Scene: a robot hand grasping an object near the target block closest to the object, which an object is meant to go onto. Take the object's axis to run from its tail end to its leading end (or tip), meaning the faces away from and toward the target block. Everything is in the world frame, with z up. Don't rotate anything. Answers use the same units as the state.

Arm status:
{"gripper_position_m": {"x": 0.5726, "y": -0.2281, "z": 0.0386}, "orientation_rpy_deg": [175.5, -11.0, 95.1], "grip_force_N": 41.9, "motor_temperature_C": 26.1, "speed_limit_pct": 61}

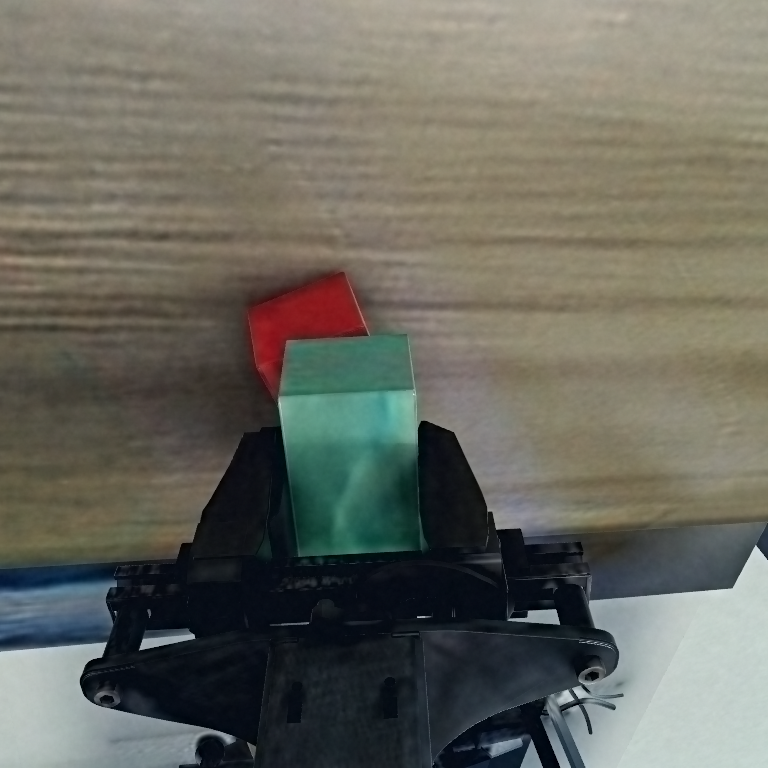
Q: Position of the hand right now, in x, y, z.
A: {"x": 0.5726, "y": -0.2281, "z": 0.0386}
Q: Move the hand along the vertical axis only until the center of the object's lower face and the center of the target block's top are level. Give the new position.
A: {"x": 0.5726, "y": -0.2281, "z": 0.0309}
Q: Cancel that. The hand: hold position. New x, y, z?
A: {"x": 0.5726, "y": -0.2281, "z": 0.0386}
